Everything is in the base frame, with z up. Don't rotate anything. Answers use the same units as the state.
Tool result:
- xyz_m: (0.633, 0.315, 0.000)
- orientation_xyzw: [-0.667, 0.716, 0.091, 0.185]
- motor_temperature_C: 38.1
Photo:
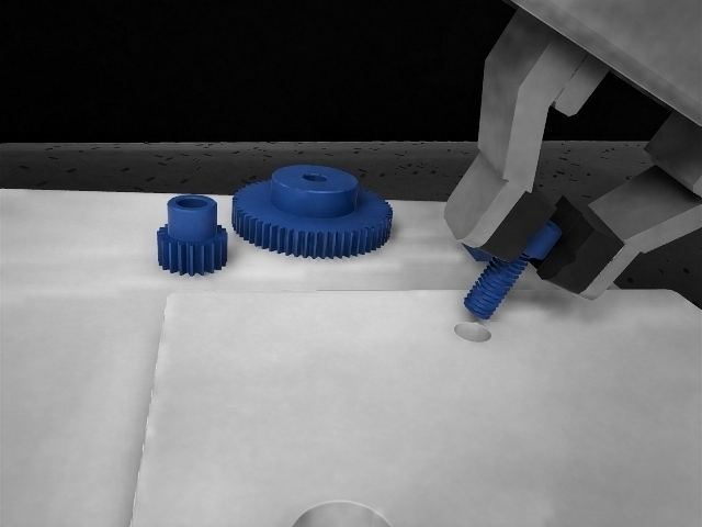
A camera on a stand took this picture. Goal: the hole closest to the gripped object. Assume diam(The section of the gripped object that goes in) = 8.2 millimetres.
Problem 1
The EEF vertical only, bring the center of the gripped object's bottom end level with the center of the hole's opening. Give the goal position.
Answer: (0.633, 0.315, -0.003)
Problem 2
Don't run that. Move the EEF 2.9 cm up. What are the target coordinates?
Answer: (0.633, 0.315, 0.029)
